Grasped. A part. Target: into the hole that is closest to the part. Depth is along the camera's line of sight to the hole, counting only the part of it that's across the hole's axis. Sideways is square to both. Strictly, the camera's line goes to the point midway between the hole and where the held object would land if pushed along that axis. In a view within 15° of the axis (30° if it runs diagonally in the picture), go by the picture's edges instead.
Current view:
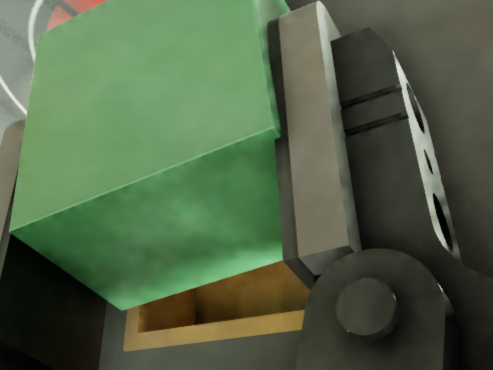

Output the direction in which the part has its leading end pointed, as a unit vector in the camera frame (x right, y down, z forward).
[0.51, 0.56, 0.65]
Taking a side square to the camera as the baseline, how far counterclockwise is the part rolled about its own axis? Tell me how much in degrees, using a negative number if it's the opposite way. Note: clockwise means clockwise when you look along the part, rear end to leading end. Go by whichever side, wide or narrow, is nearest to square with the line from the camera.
-28
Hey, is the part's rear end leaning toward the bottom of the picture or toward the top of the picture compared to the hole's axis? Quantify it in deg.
8 degrees up
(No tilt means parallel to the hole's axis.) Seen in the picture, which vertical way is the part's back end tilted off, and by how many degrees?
Up, 8°
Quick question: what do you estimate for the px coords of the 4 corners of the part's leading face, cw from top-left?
[125, 124], [311, 44], [357, 237], [121, 311]
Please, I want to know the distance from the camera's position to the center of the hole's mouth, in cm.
11.5 cm
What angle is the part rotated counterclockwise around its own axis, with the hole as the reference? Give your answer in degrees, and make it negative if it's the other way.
10
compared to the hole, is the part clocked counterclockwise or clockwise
counterclockwise
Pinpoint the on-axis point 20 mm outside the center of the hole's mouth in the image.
[170, 138]
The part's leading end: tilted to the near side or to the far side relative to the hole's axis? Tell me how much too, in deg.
0 degrees
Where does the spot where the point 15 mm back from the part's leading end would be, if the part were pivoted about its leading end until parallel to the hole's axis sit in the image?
[164, 129]
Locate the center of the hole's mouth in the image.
[244, 193]
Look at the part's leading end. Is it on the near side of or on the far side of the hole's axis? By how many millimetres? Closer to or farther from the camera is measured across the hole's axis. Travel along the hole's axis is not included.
2.2 mm to the far side
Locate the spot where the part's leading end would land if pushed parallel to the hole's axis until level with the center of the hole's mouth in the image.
[238, 184]
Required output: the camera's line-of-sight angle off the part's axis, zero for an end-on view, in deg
44
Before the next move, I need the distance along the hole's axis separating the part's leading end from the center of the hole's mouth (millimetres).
5.1
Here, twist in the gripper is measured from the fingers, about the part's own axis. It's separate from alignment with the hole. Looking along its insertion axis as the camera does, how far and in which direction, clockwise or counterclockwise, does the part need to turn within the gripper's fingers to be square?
It needs to turn 5° clockwise in the fingers.
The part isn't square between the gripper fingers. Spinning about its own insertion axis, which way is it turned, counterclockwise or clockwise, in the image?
counterclockwise
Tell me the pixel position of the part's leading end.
[221, 171]
